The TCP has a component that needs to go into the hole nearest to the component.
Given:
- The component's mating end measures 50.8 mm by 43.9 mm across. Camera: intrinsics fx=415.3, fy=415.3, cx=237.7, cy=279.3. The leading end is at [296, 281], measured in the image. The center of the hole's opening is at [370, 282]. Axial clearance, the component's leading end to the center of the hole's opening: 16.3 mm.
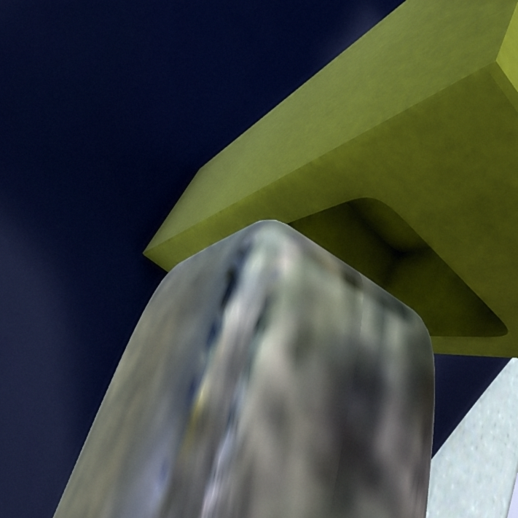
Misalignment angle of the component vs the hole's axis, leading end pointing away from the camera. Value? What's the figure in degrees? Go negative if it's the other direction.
0
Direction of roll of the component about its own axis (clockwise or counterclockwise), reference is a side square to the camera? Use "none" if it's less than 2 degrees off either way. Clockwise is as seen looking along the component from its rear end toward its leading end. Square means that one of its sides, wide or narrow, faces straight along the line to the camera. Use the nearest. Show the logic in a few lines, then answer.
Across its leading end, its midline runs from [221, 236] to [358, 319]
Square to the camera, that would run from [208, 258] to [389, 306]
So it's rolled about 35° clockwise
Answer: Clockwise
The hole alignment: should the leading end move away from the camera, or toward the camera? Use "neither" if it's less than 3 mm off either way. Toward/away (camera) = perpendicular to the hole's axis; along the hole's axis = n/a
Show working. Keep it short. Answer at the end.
Leading end at [296, 281], hole at [370, 282]
Gap along the axis ≈ 16.3 mm
Pushed straight in, it lands at [324, 225]
Its miss has a component of 35.2 px toward the camera
Scale that way ≈ 2.04 px/mm
Offset = 35.2 / 2.04 = 17.3 mm
Answer: Away
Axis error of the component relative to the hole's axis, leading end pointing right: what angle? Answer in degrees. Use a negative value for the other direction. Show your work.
Leading end at [296, 281]
30 mm back along its center line: [260, 417]
If it were straight, that would be at [234, 406]
The difference has a component of 27.9 px right
At about 5.18 px/mm, that's 27.9 / 5.18 = 5.4 mm
Its rear end leans asin(5.4 / 30) = 10° that way, so its leading end points left
Answer: -10
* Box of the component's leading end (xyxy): [183, 206, 425, 327]
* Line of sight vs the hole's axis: 62 degrees
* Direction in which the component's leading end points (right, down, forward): [0.29, -0.87, 0.39]
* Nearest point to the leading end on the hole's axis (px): [348, 335]
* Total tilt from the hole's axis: 10 degrees
